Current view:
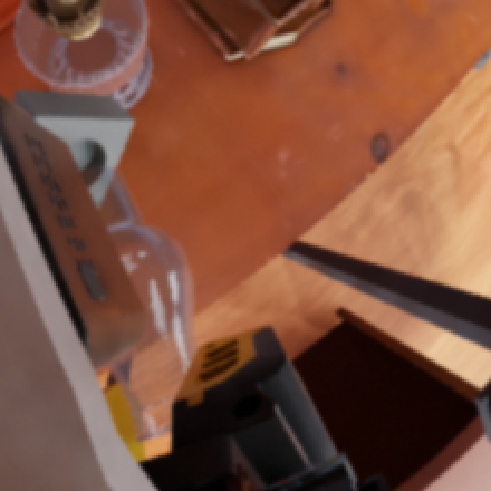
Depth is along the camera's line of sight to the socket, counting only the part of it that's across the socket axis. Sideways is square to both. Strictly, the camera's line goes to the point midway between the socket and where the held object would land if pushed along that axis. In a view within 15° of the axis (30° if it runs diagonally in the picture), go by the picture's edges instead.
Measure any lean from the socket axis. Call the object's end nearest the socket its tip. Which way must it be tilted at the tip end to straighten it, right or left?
left

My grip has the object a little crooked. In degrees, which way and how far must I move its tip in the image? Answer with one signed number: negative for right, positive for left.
15°

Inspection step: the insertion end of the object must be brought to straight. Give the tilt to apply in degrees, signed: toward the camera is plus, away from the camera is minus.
-5°

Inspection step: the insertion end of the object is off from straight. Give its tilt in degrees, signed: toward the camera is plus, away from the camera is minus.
5°

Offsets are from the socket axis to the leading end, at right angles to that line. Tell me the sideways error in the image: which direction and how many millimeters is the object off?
Right, 2 mm

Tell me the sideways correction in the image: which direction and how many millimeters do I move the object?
Left, 2 mm

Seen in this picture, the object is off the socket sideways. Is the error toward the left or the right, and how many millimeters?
Toward the right, 2 mm
